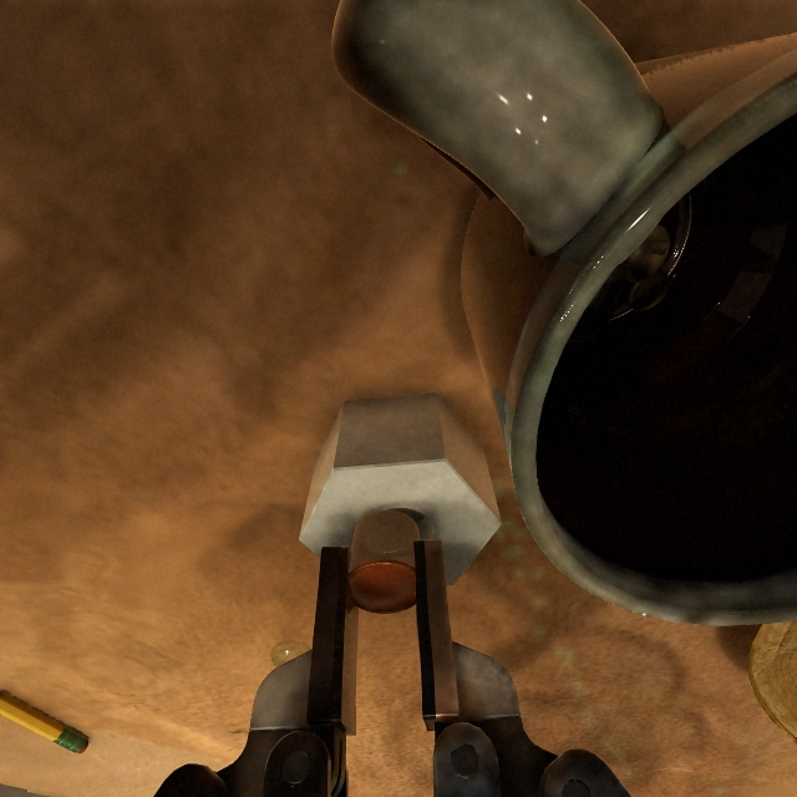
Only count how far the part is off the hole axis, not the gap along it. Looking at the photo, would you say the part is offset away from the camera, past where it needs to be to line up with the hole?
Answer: No
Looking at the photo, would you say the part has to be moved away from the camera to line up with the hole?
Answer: Yes
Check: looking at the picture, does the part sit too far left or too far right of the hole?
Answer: Too far left
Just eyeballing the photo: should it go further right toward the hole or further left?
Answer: It should go further right.
